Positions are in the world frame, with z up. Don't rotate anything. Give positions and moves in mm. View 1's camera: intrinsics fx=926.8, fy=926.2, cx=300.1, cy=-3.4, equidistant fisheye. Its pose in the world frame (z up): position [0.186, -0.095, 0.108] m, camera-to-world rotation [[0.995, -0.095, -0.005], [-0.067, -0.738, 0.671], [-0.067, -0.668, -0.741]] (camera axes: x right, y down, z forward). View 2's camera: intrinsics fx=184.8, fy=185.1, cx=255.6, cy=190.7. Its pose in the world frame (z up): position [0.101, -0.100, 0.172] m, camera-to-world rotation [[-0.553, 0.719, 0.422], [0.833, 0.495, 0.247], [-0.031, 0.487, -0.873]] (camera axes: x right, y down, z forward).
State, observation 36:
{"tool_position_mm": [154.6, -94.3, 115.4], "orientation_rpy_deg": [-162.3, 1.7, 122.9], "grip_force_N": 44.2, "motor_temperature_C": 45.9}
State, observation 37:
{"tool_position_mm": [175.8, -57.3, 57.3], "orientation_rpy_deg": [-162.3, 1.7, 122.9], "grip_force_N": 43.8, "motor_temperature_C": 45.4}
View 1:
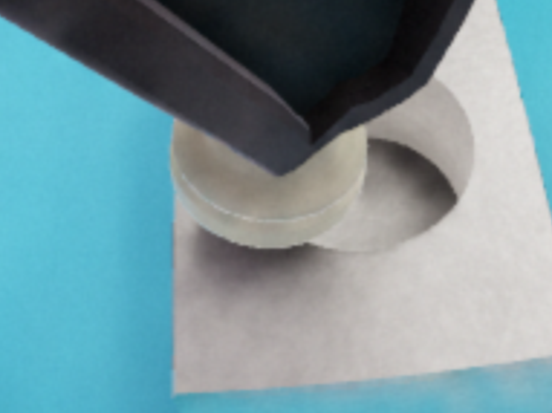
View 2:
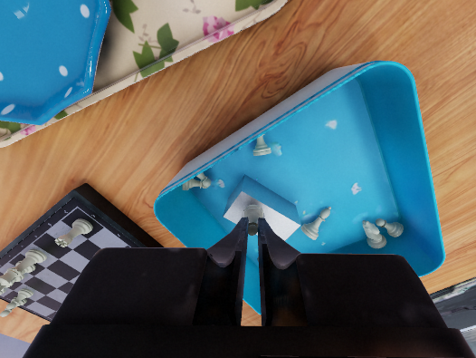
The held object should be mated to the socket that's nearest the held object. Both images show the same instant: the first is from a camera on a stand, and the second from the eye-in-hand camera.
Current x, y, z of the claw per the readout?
[175.8, -57.3, 57.3]
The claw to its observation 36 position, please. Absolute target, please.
[154.6, -94.3, 115.4]
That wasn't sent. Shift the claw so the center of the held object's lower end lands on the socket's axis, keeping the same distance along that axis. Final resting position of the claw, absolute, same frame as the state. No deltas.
[183.9, -53.2, 57.3]
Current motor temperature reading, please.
45.4 C
